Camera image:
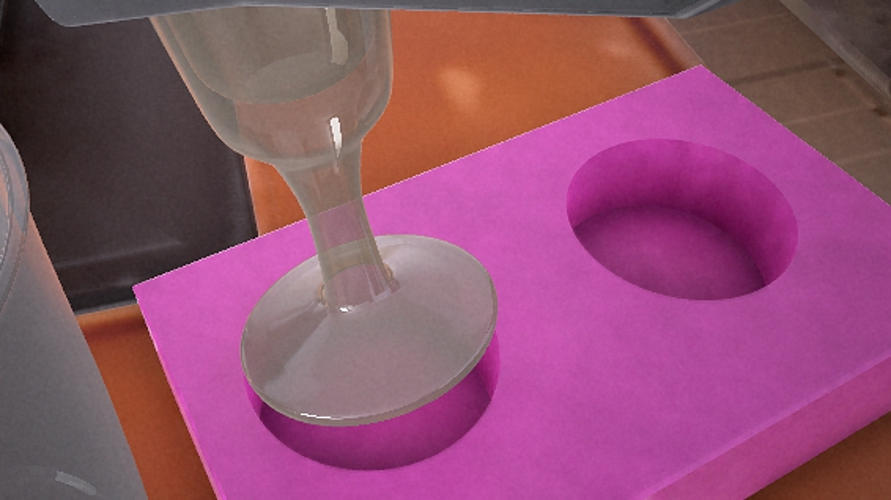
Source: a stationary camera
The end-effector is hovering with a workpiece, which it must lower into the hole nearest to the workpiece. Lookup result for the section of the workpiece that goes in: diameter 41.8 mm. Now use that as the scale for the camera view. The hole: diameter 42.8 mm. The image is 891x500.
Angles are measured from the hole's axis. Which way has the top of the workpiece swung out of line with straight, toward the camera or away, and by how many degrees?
Away from the camera, 12°
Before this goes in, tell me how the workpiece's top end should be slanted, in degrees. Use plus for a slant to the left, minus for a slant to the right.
-11°
